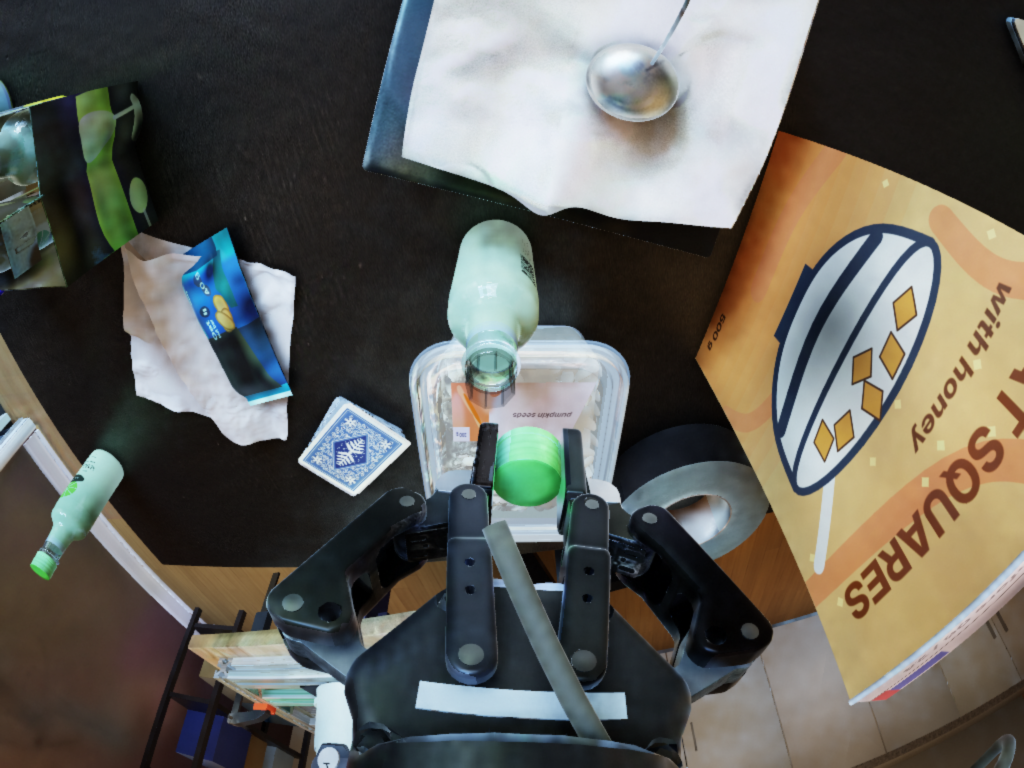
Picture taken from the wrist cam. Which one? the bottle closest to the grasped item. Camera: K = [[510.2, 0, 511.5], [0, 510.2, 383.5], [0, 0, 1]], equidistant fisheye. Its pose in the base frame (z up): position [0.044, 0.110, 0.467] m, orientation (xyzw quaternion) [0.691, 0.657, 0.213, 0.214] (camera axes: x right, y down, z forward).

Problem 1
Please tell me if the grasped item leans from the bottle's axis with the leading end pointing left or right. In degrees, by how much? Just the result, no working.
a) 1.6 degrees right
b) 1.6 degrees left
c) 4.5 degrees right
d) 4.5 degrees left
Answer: c
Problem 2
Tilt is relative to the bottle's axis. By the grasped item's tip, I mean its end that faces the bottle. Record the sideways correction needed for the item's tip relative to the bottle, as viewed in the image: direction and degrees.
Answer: Left, 4.5°
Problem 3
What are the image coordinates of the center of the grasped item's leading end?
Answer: (528, 451)
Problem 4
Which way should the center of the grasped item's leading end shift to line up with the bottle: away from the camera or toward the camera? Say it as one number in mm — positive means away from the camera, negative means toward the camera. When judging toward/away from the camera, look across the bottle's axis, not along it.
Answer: -14.0
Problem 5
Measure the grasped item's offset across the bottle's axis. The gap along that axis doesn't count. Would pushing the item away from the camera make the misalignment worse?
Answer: Yes
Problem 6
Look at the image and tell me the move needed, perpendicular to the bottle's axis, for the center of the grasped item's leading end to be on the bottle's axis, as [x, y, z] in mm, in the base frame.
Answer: [-14.5, -14.2, 0.0]
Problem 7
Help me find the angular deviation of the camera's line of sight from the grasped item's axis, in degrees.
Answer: 43.0
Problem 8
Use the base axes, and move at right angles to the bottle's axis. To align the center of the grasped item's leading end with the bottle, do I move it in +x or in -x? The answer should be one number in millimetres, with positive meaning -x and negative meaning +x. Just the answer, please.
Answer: 14.5
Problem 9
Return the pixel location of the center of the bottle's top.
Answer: (490, 389)
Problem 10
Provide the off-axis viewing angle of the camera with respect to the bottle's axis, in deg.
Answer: 35.7
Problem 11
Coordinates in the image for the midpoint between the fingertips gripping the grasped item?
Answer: (528, 446)
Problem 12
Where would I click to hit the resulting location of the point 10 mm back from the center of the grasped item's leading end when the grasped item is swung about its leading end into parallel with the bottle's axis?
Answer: (529, 469)
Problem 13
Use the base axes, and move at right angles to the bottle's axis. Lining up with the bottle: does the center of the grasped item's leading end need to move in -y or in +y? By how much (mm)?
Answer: 14.2 mm -y
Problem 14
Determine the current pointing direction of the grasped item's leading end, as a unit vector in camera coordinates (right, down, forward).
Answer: [0.06, -0.58, 0.81]
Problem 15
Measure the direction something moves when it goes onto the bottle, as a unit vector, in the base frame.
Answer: [0.00, 0.00, -1.00]
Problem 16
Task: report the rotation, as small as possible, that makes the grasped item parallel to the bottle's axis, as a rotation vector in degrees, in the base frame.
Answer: [-4, 0, 0]
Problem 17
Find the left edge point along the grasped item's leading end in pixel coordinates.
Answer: (495, 450)
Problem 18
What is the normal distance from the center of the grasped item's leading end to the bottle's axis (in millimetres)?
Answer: 20.3
